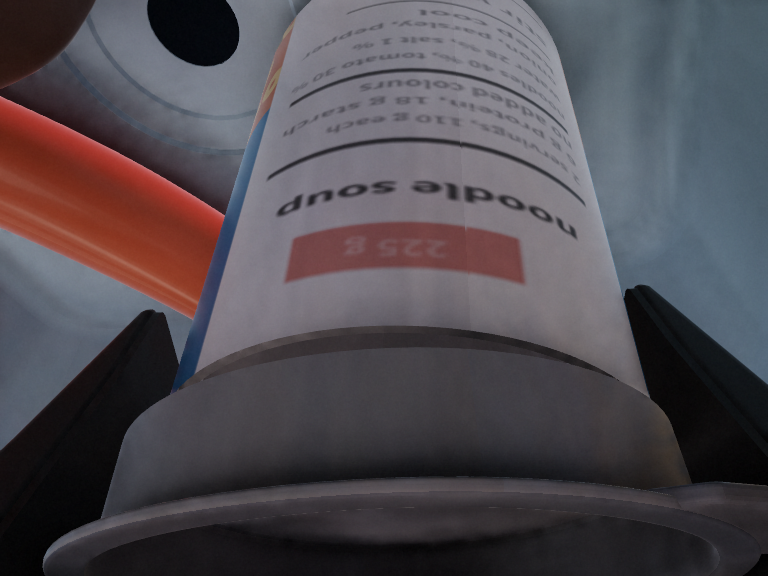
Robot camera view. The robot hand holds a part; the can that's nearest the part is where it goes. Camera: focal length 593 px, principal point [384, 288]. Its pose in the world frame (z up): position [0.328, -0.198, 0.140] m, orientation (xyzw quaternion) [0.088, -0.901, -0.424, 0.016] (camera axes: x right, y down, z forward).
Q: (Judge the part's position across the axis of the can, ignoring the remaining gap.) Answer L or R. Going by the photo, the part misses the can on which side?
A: L
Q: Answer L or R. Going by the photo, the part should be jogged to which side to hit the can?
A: R
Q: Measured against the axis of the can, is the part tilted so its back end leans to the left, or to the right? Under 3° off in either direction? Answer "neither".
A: Right
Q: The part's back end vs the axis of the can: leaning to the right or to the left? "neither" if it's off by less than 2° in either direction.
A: Right
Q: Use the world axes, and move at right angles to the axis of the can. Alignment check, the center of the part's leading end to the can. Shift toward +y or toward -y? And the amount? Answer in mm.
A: +y, 8.5 mm
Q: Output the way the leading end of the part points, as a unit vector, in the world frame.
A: [0.08, -0.05, -1.00]
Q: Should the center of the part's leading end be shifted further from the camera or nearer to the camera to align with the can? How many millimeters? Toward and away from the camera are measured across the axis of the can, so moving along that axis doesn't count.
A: Further, 8.8 mm
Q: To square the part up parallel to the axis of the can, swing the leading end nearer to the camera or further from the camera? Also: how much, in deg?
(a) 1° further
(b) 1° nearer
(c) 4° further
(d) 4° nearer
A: c
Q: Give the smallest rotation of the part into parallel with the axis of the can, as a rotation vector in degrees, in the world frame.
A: [3, 4, 0]
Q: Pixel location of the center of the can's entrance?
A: [405, 465]
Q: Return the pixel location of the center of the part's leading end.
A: [397, 477]
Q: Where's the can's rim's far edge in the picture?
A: [402, 538]
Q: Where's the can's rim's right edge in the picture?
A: [639, 474]
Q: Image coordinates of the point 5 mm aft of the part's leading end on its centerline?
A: [398, 522]
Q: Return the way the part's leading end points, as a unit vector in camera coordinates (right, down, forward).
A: [-0.02, -0.81, 0.59]
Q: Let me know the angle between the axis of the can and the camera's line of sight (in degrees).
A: 67°
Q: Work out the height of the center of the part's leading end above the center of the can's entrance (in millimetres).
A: 5.2 mm
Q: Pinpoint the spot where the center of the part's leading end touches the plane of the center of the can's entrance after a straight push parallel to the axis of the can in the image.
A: [398, 435]
